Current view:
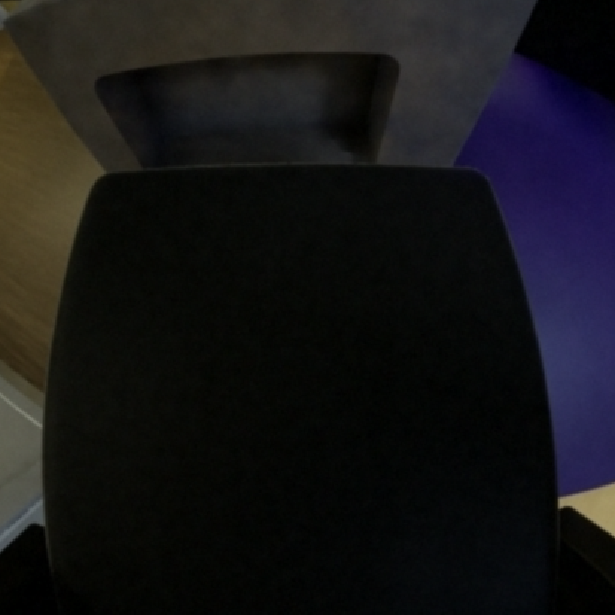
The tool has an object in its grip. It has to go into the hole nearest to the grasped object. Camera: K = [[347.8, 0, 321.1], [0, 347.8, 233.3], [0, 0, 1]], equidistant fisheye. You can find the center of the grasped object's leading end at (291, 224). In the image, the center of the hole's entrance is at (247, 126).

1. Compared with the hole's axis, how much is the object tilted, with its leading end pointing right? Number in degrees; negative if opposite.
0
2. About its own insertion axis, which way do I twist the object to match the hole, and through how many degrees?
Counterclockwise, through 2 degrees.
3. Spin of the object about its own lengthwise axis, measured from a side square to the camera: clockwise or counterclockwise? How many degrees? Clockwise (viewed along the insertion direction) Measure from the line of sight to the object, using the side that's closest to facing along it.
counterclockwise, 1°
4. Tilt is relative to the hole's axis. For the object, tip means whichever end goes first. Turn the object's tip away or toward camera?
toward
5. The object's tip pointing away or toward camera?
away
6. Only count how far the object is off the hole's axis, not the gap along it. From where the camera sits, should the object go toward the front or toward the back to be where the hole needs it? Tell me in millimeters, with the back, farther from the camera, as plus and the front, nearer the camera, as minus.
+3 mm
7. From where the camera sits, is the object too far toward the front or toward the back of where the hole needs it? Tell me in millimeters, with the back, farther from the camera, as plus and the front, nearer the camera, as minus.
-3 mm
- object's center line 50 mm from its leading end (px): (298, 469)
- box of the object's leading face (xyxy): [98, 162, 483, 267]
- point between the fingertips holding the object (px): (303, 571)
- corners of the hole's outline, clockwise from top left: (88, 79), (403, 54), (373, 173), (152, 182)
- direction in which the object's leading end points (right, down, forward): [-0.05, -0.87, 0.50]
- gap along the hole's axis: 31 mm
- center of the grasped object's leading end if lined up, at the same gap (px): (238, 229)
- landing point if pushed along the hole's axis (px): (291, 120)
